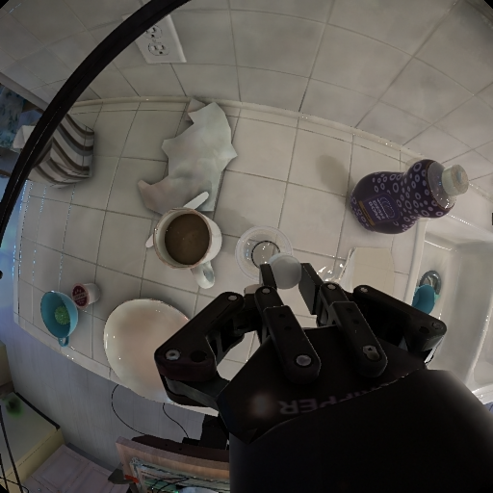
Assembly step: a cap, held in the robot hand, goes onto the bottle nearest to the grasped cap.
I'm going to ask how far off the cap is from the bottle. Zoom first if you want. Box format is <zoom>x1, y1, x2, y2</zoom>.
<zoom>230, 210, 330, 310</zoom>
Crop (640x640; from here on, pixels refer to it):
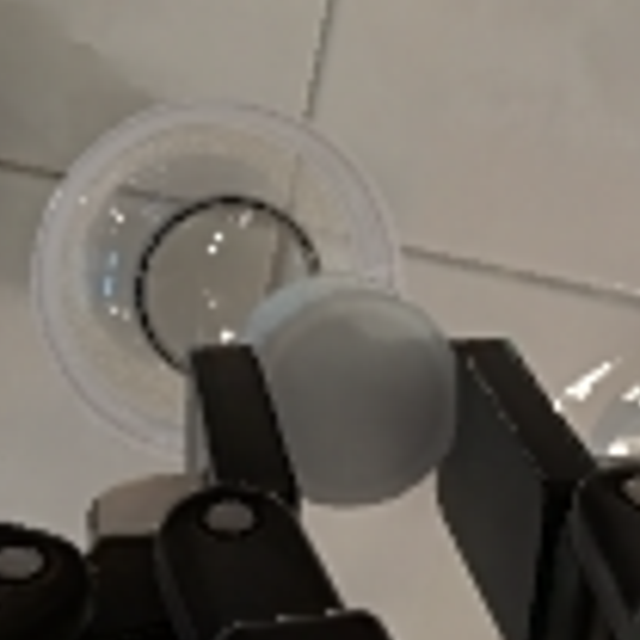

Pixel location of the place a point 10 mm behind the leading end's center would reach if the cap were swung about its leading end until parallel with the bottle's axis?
(343, 389)

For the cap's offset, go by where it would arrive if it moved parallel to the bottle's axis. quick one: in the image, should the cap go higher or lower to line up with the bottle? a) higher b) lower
a

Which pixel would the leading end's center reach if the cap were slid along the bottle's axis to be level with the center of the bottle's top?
(311, 361)

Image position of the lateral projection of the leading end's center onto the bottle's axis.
(241, 301)

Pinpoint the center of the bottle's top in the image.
(231, 293)

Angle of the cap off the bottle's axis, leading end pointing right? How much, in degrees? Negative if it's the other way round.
-5

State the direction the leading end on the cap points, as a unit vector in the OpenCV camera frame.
[-0.05, -0.09, 0.99]

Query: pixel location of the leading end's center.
(333, 380)
